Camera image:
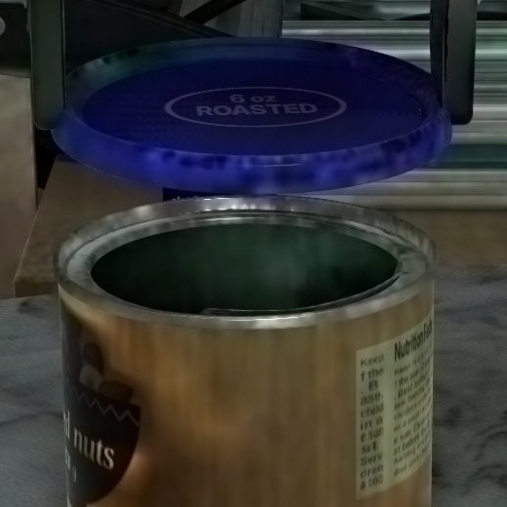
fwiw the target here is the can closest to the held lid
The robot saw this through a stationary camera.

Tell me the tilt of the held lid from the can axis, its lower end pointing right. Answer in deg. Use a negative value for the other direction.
-1
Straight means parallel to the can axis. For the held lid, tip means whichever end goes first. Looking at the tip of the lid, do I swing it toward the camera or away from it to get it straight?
Toward
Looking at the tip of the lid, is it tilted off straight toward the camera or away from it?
Away
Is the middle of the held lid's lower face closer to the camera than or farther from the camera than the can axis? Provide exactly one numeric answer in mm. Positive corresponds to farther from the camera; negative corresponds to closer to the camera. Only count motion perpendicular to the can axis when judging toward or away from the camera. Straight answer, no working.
-4.0
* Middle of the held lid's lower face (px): (252, 127)
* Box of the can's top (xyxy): [51, 193, 439, 318]
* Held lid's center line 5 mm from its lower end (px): (252, 105)
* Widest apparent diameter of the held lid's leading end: 401 px
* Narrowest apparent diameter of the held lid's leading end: 127 px
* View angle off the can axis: 71°
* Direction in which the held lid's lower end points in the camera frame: [-0.02, 0.90, 0.43]
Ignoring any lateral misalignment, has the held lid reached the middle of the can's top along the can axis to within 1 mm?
No
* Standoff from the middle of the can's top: 29.6 mm
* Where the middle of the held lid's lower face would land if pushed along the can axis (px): (253, 257)
